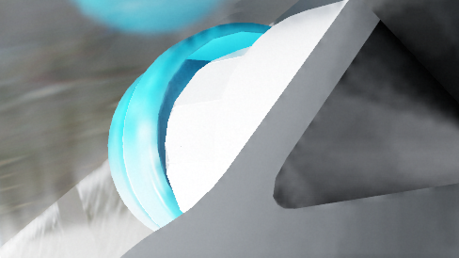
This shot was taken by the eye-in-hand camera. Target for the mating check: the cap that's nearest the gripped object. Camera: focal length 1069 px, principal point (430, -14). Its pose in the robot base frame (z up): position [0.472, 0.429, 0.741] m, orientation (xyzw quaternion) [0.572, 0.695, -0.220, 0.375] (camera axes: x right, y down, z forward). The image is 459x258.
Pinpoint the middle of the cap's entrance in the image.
(256, 134)
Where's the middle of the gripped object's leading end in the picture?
(258, 147)
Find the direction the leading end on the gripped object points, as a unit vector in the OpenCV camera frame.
[-0.60, 0.15, 0.79]
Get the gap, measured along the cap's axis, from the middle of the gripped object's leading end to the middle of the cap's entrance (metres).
0.002 m
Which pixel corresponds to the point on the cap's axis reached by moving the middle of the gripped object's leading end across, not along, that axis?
(263, 132)
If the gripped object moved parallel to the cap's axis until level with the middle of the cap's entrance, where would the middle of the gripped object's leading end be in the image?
(251, 149)
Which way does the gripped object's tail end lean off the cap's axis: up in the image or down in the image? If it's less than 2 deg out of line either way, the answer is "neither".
down
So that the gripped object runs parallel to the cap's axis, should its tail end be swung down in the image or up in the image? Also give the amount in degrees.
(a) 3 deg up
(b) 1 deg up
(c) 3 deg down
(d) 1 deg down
a
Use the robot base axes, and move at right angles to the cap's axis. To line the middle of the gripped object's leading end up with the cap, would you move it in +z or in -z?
-z
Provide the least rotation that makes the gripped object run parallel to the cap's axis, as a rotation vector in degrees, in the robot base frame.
[0, 0, 3]
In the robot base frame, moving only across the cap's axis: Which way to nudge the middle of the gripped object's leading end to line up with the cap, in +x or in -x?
-x
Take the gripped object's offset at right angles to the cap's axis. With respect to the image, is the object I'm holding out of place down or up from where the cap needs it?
down
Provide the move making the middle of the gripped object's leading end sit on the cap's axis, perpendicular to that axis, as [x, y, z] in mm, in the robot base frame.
[-2.0, -1.0, -1.5]
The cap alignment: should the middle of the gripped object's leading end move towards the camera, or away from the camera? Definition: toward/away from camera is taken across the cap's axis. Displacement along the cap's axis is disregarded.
away
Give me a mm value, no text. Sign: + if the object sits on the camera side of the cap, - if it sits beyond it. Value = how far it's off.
1
